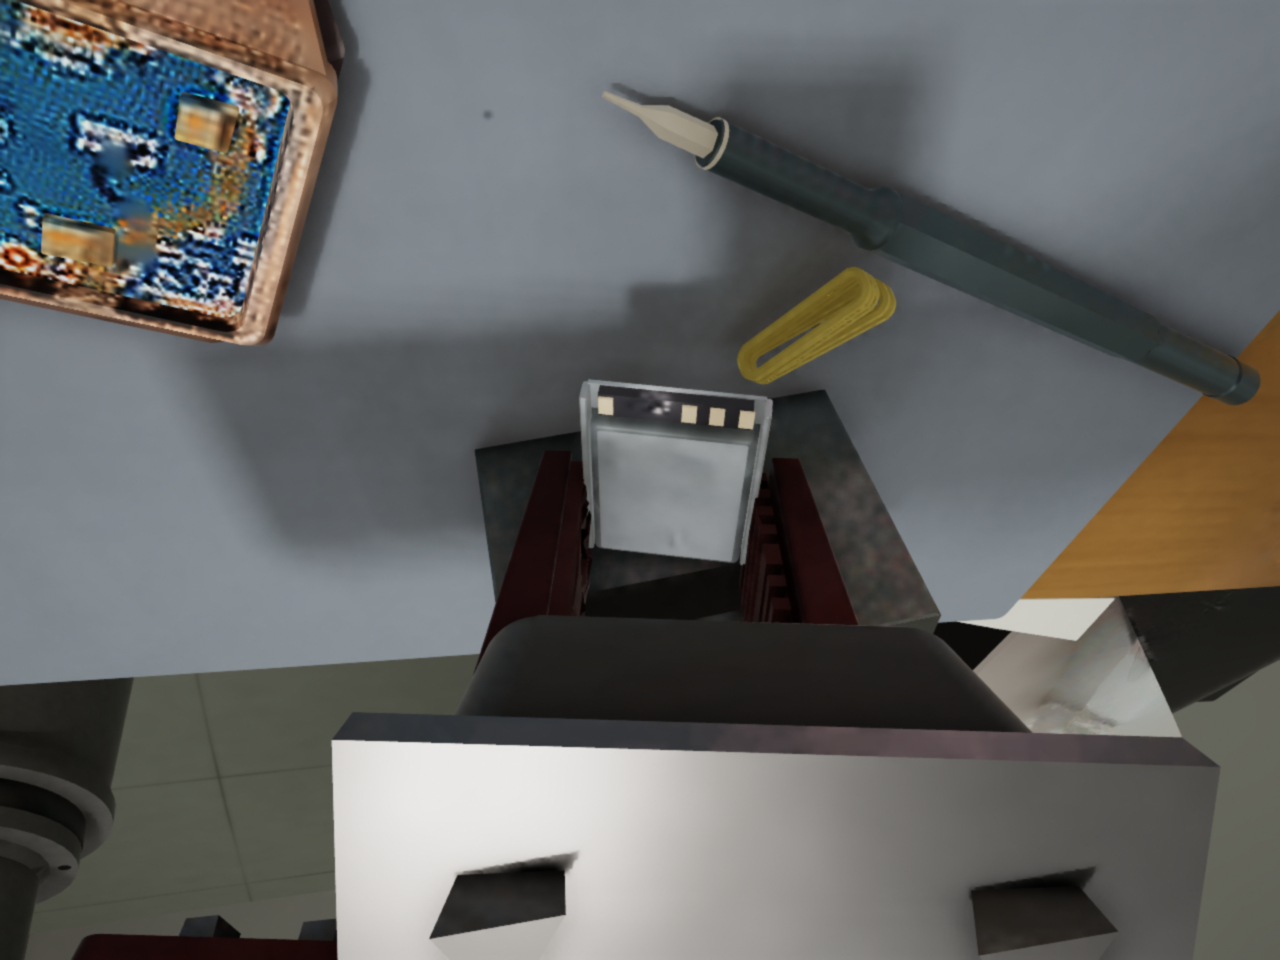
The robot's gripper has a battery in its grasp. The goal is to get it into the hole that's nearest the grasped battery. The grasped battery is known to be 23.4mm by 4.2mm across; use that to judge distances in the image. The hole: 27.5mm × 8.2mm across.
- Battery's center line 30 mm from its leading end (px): (675, 404)
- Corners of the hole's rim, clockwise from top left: (572, 595), (746, 561), (762, 605), (581, 641)
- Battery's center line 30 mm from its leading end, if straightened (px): (667, 404)
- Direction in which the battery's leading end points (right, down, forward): [-0.01, 0.65, 0.76]
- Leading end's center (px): (667, 550)

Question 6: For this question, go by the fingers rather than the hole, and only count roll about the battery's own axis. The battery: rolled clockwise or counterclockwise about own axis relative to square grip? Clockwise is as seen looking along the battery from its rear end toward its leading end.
Clockwise
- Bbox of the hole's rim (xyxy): [572, 561, 762, 641]

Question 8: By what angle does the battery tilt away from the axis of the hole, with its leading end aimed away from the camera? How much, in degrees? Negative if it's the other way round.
0

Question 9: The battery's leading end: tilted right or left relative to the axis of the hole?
Left
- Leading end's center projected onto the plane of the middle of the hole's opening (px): (666, 579)
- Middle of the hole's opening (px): (666, 600)
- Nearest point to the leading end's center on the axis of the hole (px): (666, 571)
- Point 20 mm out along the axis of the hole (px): (667, 518)

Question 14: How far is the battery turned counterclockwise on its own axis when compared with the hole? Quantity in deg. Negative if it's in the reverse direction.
-20
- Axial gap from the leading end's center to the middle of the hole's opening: 8 mm

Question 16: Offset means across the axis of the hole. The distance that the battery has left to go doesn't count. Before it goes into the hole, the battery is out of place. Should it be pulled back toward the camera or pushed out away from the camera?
Pulled back

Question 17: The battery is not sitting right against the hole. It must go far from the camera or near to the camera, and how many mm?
Near to the camera, by 4 mm.
